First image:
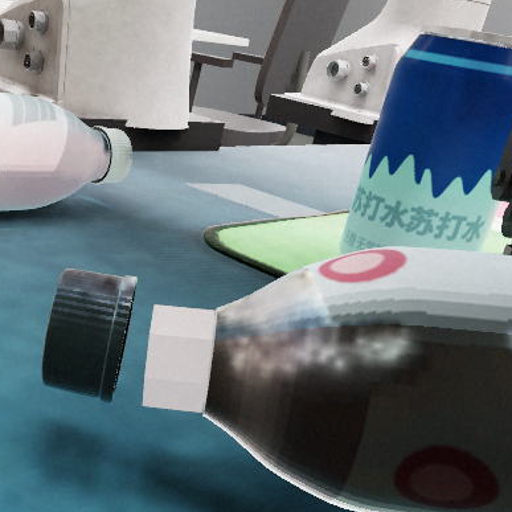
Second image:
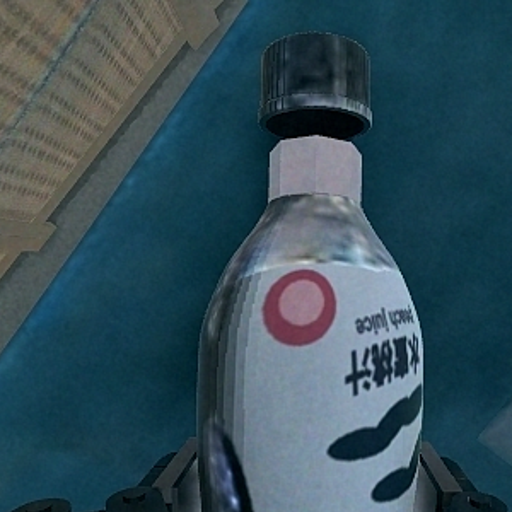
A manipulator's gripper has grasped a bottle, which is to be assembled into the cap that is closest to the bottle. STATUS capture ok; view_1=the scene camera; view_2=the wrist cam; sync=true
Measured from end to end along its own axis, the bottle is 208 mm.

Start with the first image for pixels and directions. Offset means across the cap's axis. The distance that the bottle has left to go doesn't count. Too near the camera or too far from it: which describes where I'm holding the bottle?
Too far from it.
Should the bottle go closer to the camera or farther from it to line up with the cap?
Closer
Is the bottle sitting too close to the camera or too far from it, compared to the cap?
Too far
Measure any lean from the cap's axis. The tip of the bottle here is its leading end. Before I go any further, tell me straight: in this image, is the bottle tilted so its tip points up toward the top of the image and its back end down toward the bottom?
No
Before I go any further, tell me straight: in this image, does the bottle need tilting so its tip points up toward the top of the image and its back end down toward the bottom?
Yes
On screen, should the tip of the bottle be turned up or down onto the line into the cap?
up
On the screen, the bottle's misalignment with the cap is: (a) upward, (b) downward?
(b) downward
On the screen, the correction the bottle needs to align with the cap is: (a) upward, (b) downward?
(a) upward
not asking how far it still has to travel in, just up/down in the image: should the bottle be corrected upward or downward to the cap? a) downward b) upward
b
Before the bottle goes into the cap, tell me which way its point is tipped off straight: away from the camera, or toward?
Away
